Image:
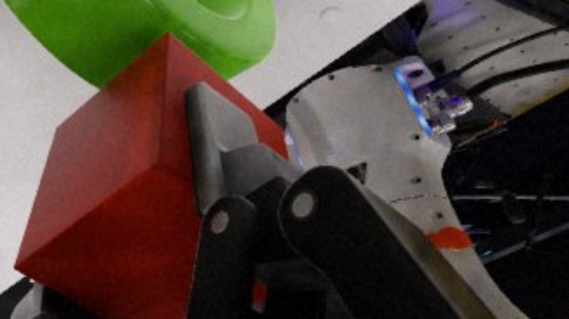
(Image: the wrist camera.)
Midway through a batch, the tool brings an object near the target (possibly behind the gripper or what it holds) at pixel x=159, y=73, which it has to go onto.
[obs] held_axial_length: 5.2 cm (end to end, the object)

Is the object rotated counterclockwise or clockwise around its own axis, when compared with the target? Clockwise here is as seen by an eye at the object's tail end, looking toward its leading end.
Counterclockwise
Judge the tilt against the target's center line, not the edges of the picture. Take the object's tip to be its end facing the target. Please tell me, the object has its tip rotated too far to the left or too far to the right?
Too far to the right.
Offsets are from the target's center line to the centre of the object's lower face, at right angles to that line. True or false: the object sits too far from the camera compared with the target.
True
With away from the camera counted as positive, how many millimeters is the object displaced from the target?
2.1 mm
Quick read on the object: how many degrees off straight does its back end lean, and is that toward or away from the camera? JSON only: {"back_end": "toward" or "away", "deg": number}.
{"back_end": "toward", "deg": 21}
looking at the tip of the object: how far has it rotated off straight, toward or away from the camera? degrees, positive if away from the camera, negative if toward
+21°
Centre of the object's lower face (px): [169, 127]
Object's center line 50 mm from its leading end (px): [164, 266]
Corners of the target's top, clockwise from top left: [90, 89], [182, 27], [229, 57], [140, 111]
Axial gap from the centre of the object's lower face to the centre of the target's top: 19.5 mm
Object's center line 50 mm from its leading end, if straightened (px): [199, 295]
